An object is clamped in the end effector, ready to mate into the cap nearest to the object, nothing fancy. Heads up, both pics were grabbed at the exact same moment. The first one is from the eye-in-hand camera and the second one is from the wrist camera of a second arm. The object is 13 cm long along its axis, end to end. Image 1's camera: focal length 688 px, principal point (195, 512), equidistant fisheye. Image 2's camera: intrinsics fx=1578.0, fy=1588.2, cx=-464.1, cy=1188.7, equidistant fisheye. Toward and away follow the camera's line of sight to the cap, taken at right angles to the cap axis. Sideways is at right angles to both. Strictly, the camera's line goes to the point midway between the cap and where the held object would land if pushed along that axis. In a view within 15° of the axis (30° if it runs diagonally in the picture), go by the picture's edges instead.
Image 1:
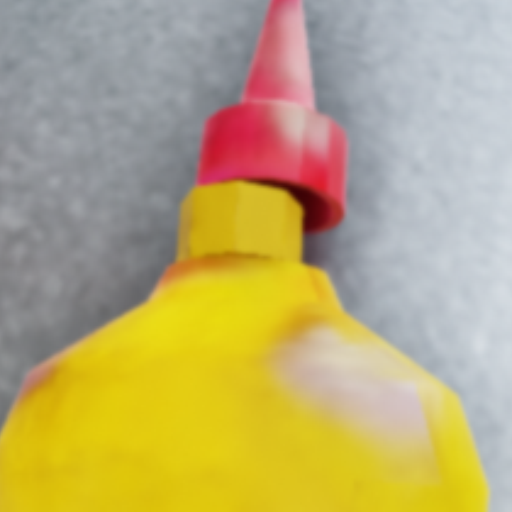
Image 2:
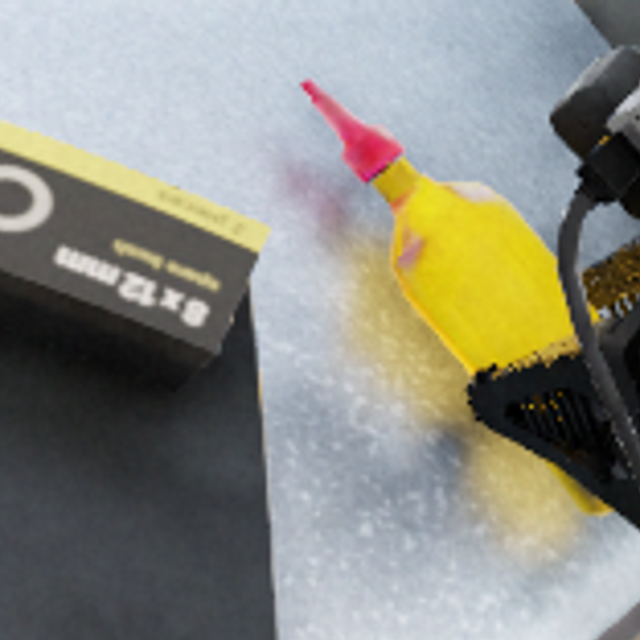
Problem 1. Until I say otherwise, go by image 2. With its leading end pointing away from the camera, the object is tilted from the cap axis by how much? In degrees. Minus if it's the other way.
-4
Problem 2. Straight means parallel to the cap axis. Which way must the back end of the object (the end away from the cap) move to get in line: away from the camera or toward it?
Toward it
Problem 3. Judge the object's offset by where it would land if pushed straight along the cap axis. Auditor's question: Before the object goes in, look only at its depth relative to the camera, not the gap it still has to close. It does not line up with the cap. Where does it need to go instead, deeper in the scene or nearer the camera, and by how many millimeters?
Deeper in the scene, 4.6 mm
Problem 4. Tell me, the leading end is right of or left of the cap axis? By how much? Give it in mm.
left, 0.2 mm
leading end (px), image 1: (241, 205)
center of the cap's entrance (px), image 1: (269, 207)
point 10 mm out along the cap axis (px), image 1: (261, 277)
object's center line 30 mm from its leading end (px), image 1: (227, 439)
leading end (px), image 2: (386, 169)
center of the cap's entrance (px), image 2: (384, 166)
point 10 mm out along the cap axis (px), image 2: (405, 189)
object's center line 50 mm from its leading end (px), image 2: (488, 287)
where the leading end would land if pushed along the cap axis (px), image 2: (383, 166)
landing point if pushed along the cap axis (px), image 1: (242, 195)
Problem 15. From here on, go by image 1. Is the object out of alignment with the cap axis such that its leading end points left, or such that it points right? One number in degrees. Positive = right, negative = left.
-3
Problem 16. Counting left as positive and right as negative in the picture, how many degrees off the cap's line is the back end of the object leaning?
-3°
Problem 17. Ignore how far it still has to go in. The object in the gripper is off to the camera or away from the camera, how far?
To the camera, 2.9 mm.
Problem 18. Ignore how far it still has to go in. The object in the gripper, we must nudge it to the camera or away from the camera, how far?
Away from the camera, 2.9 mm.
